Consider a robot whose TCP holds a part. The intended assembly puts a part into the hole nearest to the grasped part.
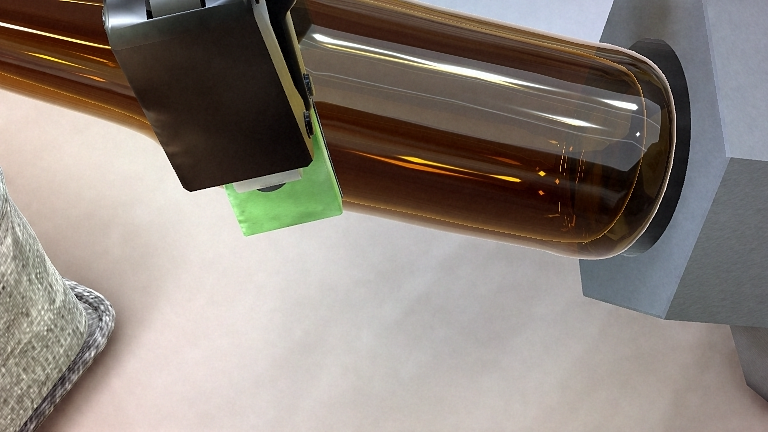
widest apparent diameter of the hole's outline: 221 px
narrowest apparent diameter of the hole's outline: 97 px
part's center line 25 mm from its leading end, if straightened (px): (539, 150)
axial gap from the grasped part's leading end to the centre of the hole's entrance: 5.0 mm
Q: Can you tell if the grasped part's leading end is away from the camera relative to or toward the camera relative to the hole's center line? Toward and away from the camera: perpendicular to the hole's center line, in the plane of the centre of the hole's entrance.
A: toward
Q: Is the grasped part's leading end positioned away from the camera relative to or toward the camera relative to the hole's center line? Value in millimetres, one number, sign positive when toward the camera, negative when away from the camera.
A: 6.6
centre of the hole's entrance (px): (638, 146)
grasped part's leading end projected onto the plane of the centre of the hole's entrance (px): (648, 162)
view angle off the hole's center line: 64°
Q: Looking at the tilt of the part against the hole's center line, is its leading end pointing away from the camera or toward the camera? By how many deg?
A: away, 1°
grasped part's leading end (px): (630, 160)
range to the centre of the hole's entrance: 50.7 cm
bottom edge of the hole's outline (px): (626, 256)
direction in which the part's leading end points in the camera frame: [0.92, 0.18, 0.35]
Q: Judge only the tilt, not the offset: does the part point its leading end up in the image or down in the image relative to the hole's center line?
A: down
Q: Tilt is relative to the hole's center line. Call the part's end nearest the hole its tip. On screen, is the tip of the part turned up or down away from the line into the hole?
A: down
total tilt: 6°
